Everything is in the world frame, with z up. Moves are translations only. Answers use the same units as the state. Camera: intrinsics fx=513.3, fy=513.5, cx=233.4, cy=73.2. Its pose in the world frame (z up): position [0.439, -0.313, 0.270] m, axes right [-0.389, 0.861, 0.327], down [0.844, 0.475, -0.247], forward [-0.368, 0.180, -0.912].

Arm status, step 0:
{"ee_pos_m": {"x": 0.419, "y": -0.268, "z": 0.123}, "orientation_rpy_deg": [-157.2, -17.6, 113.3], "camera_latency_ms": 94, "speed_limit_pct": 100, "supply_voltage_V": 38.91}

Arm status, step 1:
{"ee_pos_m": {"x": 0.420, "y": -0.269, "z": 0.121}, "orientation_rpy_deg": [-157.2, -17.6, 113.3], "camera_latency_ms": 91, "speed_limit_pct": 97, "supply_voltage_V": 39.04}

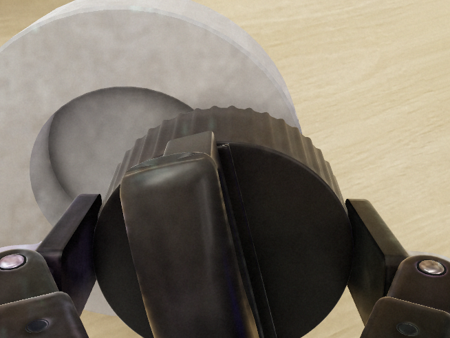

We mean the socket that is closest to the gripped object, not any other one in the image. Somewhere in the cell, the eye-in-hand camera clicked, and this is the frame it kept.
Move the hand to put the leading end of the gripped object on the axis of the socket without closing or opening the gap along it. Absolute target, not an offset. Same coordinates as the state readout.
{"x": 0.436, "y": -0.294, "z": 0.108}

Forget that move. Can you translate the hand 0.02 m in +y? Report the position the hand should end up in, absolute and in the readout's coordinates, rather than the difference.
{"x": 0.420, "y": -0.249, "z": 0.121}

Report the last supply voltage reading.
39.04 V
